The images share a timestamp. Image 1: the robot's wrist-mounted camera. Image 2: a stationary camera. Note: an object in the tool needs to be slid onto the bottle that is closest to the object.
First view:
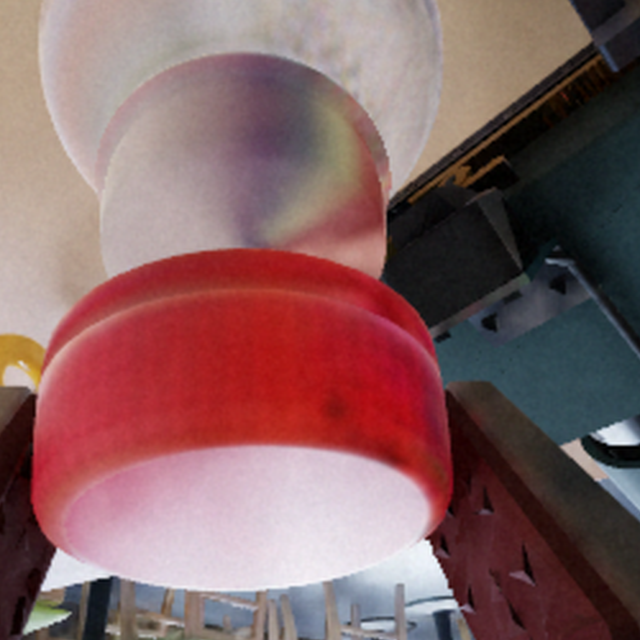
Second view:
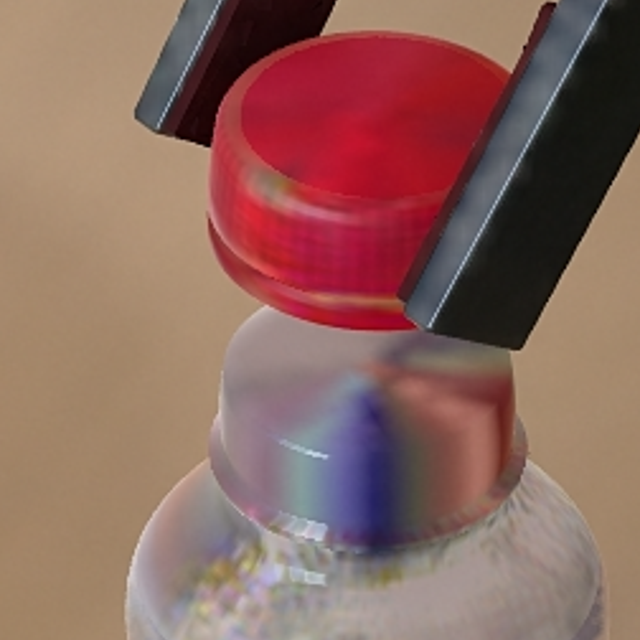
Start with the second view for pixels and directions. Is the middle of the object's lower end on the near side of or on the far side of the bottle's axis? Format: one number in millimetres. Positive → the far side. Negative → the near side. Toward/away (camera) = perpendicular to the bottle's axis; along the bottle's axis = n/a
1.1
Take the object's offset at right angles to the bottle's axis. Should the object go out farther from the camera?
No
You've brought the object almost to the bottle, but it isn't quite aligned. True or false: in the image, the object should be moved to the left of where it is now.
True
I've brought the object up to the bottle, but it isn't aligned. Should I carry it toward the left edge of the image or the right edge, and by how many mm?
The left edge, 1.1 mm
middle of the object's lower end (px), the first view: (244, 384)
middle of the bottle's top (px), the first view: (245, 265)
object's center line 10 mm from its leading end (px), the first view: (246, 466)
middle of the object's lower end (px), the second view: (376, 230)
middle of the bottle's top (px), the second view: (367, 364)
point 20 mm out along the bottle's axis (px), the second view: (367, 232)
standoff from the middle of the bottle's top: 19.5 mm
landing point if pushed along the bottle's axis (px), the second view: (376, 359)
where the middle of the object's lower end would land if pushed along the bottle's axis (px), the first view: (244, 256)
